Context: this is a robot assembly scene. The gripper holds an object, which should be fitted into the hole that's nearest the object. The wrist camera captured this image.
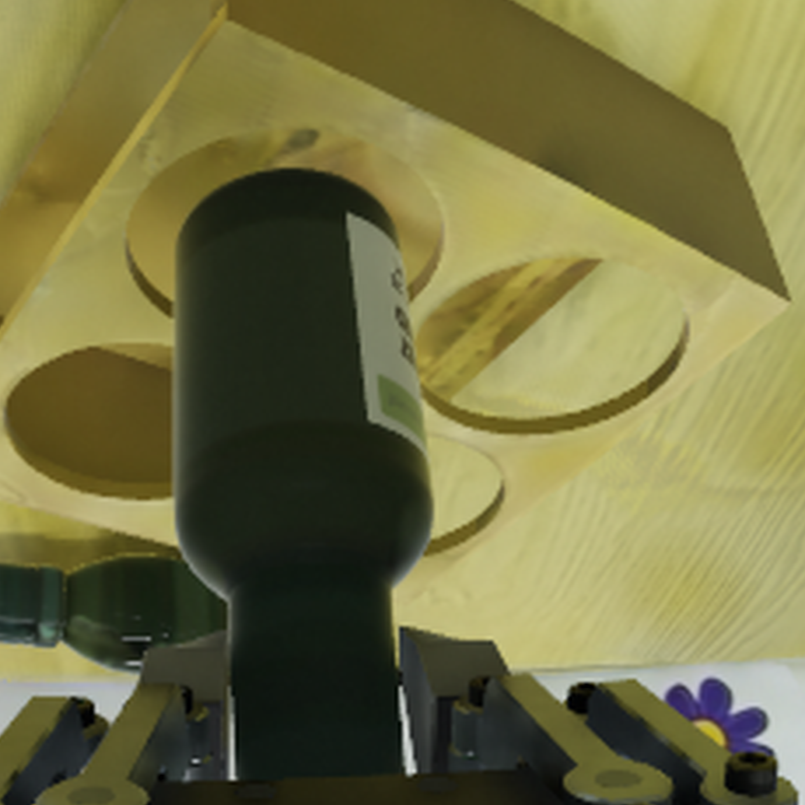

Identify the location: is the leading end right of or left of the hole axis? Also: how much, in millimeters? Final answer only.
right, 0.3 mm
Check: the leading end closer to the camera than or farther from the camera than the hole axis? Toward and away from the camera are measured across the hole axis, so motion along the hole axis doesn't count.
closer
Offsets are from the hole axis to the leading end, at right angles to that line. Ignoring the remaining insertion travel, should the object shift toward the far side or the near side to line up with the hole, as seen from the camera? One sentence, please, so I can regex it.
It should shift toward the far side.
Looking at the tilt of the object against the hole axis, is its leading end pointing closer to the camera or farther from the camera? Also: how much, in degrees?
closer, 1°
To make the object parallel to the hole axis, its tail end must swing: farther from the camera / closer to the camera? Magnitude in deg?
closer, 1°
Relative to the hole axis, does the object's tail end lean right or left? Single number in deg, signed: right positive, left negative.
1
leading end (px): (286, 235)
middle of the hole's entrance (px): (285, 247)
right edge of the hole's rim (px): (445, 241)
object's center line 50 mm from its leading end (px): (298, 433)
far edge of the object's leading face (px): (289, 300)
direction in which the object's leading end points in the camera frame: [-0.04, -0.85, 0.53]
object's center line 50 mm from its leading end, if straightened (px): (295, 430)
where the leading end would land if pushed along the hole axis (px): (285, 226)
